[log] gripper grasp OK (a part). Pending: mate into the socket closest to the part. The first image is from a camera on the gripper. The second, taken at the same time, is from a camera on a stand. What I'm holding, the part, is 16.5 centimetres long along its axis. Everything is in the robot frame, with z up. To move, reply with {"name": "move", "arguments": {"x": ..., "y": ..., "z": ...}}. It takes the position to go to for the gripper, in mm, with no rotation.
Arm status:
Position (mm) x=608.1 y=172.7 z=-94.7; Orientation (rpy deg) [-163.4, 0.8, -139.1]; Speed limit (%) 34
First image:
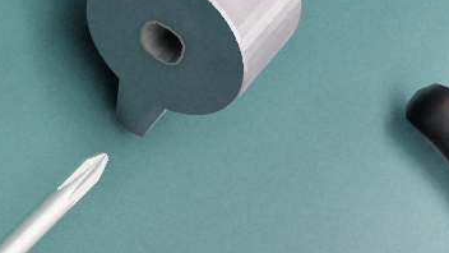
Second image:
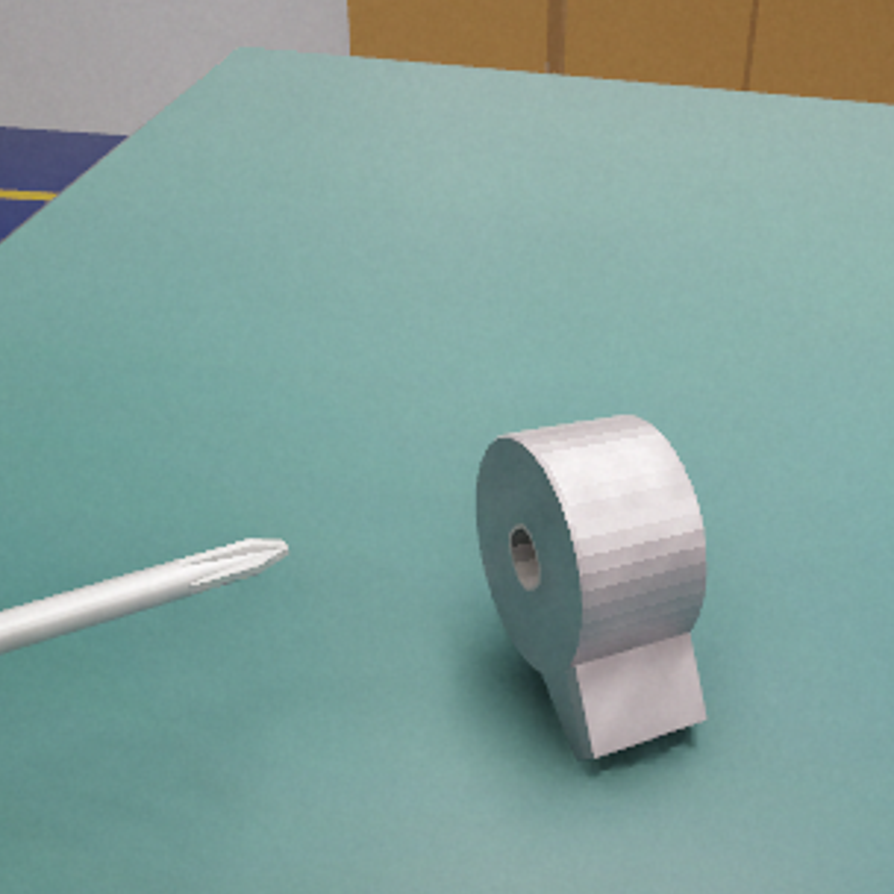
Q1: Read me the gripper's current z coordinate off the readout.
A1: -94.7
